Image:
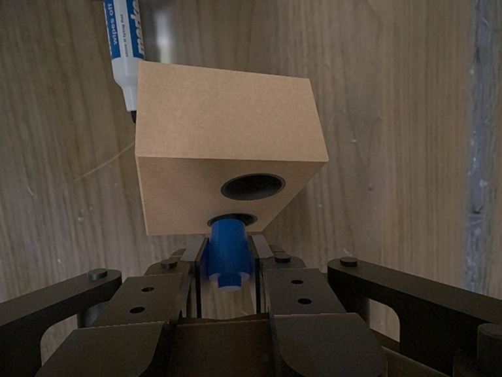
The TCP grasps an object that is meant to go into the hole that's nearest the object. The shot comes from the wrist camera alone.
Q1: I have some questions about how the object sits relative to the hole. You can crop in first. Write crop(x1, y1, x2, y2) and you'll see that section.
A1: crop(170, 190, 280, 300)
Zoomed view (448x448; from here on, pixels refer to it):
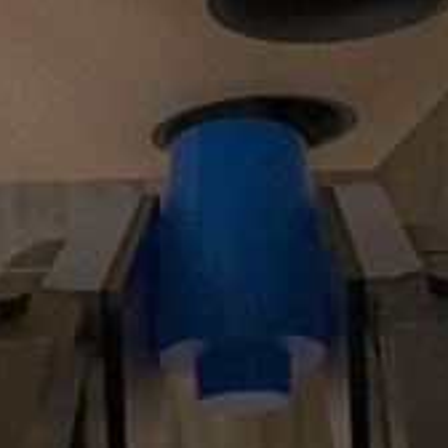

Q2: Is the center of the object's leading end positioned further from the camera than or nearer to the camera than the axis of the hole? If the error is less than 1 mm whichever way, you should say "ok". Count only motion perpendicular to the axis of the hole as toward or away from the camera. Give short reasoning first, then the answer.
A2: Leading end at (237, 146), hole at (255, 130)
Gap along the axis ≈ 2.7 mm
Pushed straight in, it lands at (235, 123)
Its miss has a component of 8.4 px nearer to the camera
Scale that way ≈ 2.73 px/mm
Offset = 8.4 / 2.73 = 3.1 mm
So: nearer

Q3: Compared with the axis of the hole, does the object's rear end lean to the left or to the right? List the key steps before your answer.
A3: Leading end at (237, 146)
20 mm back along its center line: (242, 322)
If it were straight, that would be at (253, 327)
The difference has a component of 10.8 px to the left
At about 9.56 px/mm, that's 10.8 / 9.56 = 1.1 mm
Its rear end leans asin(1.1 / 20) = 3° that way, so its leading end points to the right
So: left

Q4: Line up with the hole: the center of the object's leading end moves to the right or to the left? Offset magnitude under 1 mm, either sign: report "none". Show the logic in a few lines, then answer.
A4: Leading end at (237, 146), hole at (255, 130)
Gap along the axis ≈ 2.7 mm
Pushed straight in, it lands at (235, 123)
Its miss has a component of 19.0 px to the left
Scale that way ≈ 8.77 px/mm
Offset = 19.0 / 8.77 = 2.2 mm
So: right

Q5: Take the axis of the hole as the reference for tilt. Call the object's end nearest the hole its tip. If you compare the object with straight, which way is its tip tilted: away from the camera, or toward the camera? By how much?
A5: Away from the camera, 7 degrees
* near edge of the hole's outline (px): (253, 99)
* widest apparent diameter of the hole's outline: 183 px
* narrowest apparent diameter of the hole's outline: 57 px
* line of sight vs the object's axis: 66°
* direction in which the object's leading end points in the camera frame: [-0.06, -0.85, 0.52]
